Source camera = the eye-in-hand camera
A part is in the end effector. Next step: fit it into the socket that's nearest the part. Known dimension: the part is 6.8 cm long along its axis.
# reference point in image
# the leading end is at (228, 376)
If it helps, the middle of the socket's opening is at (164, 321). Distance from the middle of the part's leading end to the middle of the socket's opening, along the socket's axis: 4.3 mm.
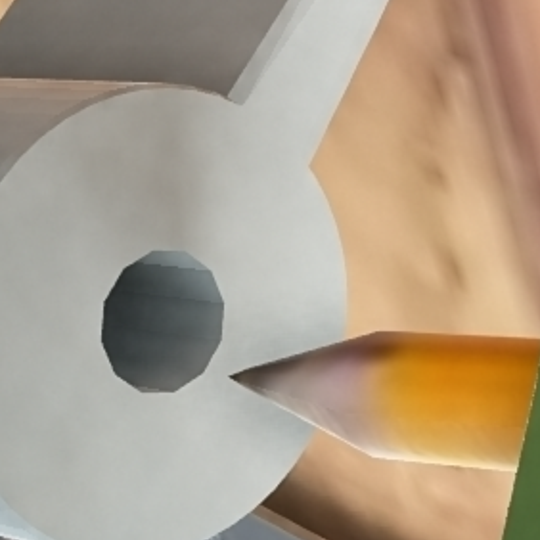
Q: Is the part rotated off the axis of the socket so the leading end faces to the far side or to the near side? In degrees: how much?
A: 2° to the near side
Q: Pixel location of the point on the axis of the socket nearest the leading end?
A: (209, 327)
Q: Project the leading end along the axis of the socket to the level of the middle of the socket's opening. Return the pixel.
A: (183, 369)
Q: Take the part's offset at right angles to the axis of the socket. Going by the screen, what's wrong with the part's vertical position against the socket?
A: It's low
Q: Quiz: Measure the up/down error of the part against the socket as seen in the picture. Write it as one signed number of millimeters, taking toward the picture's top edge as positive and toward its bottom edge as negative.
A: -2.7 mm
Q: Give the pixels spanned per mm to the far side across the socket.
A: 14.1
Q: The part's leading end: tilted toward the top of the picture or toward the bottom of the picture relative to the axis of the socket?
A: down
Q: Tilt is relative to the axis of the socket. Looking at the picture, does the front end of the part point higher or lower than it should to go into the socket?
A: lower
